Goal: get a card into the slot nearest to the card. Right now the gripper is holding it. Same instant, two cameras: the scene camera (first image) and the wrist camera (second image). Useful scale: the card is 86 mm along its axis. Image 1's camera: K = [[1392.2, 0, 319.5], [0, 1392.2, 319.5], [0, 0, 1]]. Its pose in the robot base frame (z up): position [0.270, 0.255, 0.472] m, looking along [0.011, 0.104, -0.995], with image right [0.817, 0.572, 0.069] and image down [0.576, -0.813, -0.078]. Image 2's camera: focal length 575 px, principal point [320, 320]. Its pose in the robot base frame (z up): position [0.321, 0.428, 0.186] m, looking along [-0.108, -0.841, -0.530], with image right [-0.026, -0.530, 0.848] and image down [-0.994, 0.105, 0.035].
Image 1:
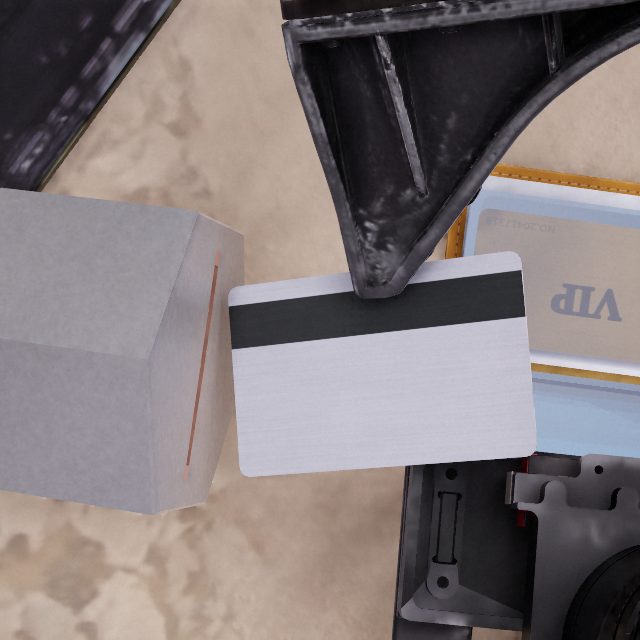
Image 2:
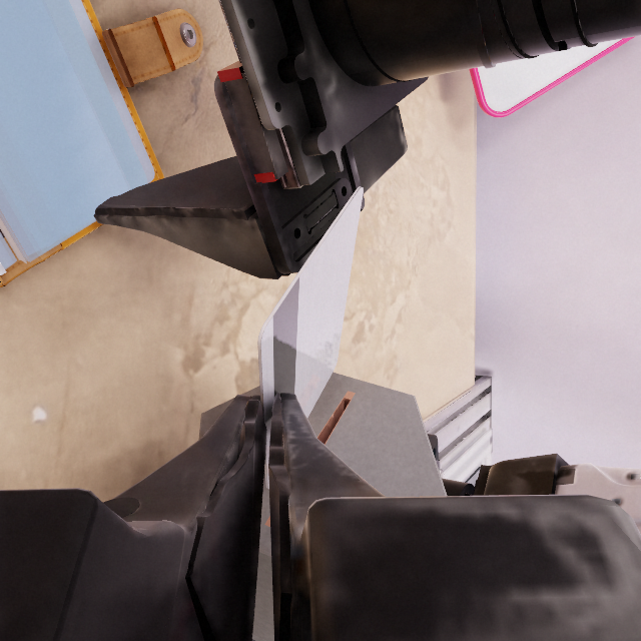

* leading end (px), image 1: [234, 382]
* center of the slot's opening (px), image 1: [202, 365]
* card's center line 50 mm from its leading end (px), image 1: [400, 365]
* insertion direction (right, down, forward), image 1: [-0.97, -0.13, 0.22]
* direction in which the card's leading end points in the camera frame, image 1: [-0.92, 0.11, 0.38]
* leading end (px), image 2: [304, 423]
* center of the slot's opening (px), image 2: [314, 451]
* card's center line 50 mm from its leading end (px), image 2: [310, 339]
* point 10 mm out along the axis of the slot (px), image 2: [314, 431]
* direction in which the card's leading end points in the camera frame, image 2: [-0.06, 0.60, 0.79]
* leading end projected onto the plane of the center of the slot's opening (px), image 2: [304, 439]
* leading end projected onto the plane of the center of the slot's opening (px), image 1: [206, 378]
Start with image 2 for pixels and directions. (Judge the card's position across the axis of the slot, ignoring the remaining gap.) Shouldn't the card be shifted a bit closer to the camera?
Yes
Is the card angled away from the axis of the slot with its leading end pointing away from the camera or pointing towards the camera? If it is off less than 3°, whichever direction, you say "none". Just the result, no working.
away
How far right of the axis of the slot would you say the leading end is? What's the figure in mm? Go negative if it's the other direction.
-3.3
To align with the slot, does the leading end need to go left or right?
right
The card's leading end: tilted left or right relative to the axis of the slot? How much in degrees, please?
left, 3°
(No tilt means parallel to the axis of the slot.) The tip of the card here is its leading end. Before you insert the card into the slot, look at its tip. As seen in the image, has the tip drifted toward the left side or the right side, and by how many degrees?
The left side, 3 degrees
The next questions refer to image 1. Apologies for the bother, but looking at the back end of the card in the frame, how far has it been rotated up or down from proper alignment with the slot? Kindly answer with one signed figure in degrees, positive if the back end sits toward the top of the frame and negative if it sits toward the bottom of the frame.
+13°
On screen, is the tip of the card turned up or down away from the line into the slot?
down
